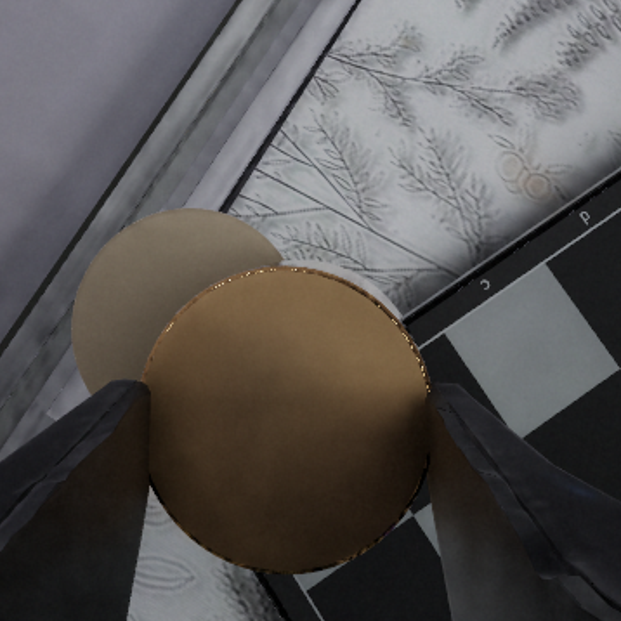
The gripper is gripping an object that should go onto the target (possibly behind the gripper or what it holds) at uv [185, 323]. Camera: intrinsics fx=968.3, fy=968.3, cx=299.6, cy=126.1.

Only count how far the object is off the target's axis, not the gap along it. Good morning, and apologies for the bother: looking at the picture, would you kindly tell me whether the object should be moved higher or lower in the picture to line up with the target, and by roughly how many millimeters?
Higher, by 9.8 mm
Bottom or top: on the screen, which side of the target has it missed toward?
bottom
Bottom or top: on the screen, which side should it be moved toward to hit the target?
top
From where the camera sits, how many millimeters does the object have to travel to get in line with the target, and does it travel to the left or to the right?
21.2 mm, to the left
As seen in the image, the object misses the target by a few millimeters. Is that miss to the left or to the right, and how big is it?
To the right, 21.2 mm
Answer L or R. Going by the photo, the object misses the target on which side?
R
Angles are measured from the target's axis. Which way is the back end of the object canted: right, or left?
It's canted left.
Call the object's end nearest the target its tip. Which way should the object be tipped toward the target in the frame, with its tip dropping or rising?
dropping
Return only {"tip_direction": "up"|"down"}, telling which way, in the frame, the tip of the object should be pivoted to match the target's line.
{"tip_direction": "down"}
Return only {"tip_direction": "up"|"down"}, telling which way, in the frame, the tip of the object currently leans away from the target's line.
{"tip_direction": "up"}
